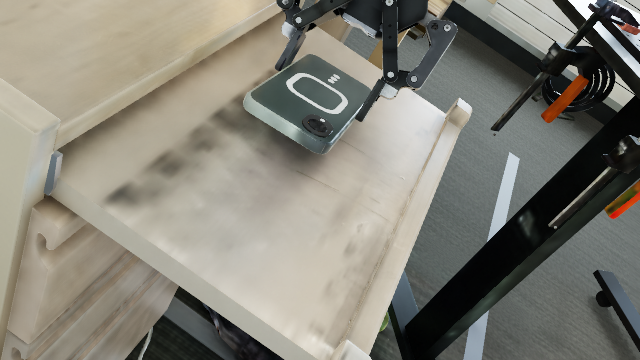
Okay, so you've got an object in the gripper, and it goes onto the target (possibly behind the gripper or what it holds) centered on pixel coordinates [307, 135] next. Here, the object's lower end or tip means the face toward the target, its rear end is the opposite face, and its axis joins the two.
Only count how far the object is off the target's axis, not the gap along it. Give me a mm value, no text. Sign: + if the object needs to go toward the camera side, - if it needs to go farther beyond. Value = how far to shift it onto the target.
22

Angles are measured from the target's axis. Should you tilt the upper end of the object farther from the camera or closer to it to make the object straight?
closer

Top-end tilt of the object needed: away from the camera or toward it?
The top end needs tilting 7° toward the camera.

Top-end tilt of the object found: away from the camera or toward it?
The top end is tilted 7° away from the camera.

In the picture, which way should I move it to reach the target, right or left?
right

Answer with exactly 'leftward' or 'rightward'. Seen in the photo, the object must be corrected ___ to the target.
rightward

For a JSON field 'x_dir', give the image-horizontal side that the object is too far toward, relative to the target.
left

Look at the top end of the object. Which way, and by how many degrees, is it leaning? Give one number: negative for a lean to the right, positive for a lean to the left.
+3°
